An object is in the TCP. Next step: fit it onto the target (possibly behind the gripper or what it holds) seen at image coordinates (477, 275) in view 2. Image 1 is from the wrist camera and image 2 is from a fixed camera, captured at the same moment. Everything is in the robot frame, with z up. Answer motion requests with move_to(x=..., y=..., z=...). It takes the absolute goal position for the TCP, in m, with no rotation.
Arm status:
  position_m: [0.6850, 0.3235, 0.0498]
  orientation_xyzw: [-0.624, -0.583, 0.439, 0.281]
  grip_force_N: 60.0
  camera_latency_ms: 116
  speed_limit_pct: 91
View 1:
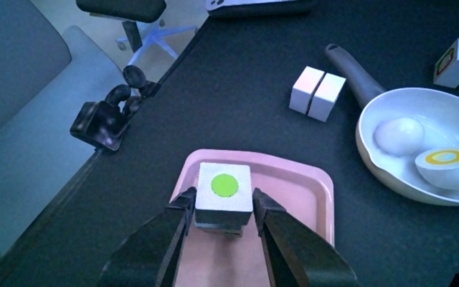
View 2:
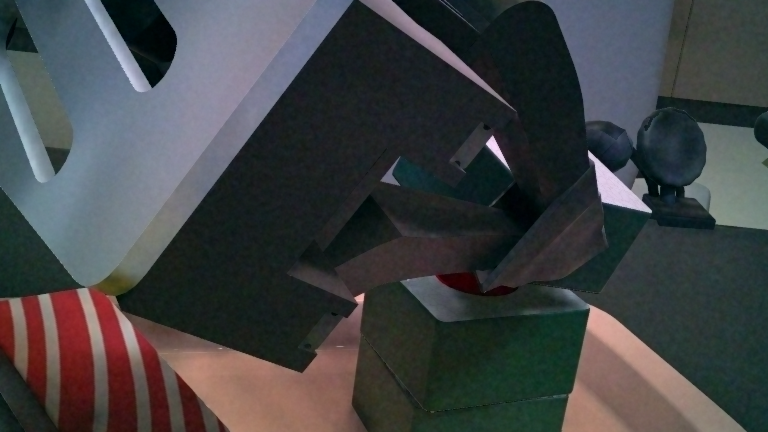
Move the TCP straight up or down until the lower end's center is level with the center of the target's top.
move_to(x=0.6850, y=0.3235, z=0.0381)
